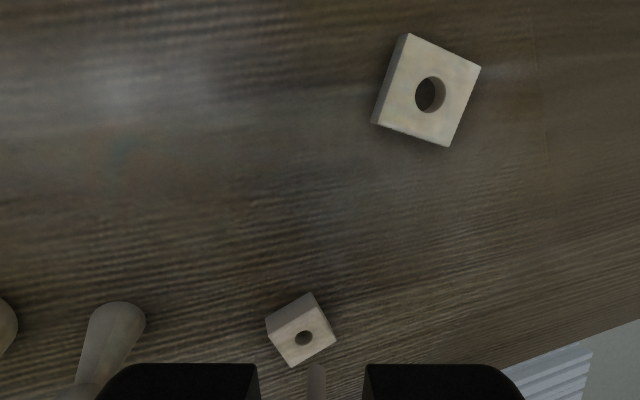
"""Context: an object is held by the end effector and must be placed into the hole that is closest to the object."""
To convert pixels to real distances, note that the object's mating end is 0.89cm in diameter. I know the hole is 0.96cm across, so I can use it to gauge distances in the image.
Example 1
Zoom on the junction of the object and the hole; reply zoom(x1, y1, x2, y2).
zoom(250, 280, 370, 400)
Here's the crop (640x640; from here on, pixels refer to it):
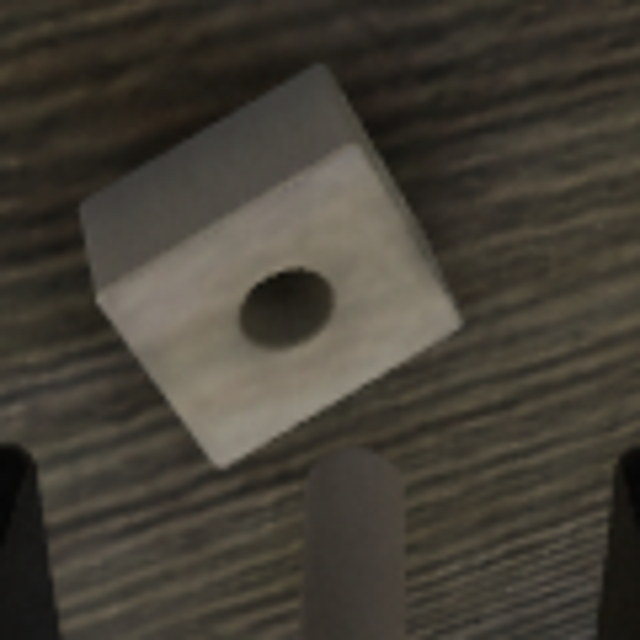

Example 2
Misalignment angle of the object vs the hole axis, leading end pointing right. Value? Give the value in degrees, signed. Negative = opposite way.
16.2

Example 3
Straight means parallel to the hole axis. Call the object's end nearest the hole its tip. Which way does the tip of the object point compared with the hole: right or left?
Right

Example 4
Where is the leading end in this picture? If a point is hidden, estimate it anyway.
(354, 480)

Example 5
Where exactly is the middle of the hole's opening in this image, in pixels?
(287, 312)

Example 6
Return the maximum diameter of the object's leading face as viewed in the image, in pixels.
97 px

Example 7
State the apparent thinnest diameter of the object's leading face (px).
74 px

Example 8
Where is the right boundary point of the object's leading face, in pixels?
(401, 472)

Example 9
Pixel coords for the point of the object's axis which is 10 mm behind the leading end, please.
(352, 576)

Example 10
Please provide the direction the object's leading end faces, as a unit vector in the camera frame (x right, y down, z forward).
[0.01, -0.33, 0.94]

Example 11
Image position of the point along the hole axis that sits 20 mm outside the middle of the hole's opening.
(338, 462)

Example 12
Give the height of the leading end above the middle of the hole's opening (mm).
22.7 mm

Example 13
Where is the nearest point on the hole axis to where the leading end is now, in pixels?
(345, 485)

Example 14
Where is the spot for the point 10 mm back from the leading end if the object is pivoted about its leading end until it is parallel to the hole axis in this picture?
(385, 572)

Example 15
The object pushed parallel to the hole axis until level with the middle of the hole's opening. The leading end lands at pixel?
(295, 308)
